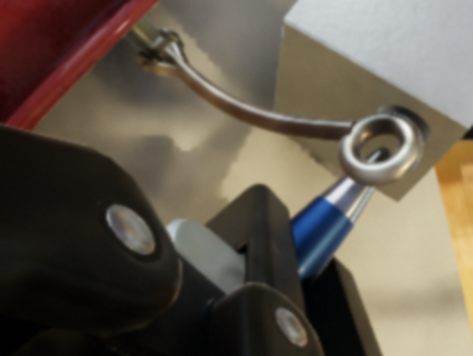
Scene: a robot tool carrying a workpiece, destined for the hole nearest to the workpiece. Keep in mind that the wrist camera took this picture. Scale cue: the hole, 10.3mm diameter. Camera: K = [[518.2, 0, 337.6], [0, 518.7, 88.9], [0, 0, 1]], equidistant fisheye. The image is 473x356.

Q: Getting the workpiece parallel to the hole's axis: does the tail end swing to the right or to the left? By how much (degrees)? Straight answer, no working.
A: 10 degrees right

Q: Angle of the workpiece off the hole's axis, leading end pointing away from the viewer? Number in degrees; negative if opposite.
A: -3

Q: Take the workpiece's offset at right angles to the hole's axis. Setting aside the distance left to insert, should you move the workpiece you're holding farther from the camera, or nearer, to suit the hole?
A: Nearer

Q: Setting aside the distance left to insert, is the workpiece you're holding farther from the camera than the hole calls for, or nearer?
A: Farther

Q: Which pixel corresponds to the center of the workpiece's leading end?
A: (386, 150)

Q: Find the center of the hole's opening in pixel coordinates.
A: (404, 124)

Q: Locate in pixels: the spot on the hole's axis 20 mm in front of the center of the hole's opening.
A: (349, 221)

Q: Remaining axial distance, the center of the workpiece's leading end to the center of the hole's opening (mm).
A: 2 mm

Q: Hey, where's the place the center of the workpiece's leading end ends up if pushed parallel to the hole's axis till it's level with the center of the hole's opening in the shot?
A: (392, 140)
